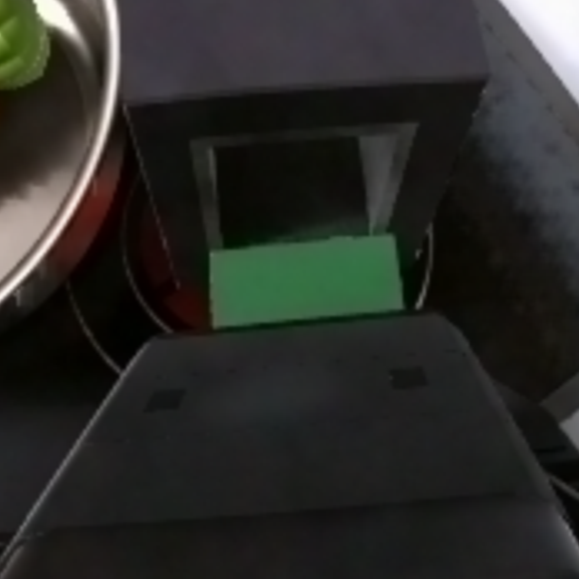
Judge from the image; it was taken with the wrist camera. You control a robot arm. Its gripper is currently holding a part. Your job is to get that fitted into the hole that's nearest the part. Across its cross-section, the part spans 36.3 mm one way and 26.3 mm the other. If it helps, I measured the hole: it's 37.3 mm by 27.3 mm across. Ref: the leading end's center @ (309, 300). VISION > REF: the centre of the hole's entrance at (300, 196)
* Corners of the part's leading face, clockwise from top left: (209, 250), (394, 233), (389, 340), (242, 353)
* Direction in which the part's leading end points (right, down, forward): [-0.06, -0.92, 0.38]
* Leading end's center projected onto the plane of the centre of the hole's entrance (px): (299, 207)
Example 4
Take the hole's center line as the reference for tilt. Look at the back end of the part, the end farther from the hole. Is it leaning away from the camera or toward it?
Toward it
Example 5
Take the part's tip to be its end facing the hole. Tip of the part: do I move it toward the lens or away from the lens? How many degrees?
Toward the lens, 9°
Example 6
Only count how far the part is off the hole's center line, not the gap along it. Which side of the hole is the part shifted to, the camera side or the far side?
The far side, 4.5 mm.
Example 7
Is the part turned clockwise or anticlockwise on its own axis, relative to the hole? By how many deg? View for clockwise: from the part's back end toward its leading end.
5° anticlockwise
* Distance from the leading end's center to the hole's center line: 4.5 mm
